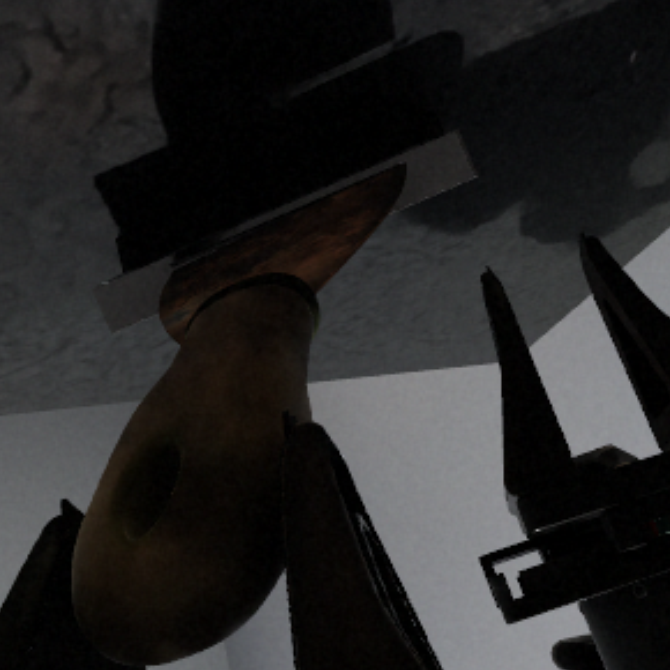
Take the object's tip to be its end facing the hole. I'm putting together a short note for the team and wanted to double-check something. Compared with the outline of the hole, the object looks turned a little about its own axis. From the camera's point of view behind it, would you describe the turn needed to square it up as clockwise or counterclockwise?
Clockwise
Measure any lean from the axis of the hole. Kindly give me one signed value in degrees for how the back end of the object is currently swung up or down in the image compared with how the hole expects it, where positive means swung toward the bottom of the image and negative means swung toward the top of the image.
+9.1°
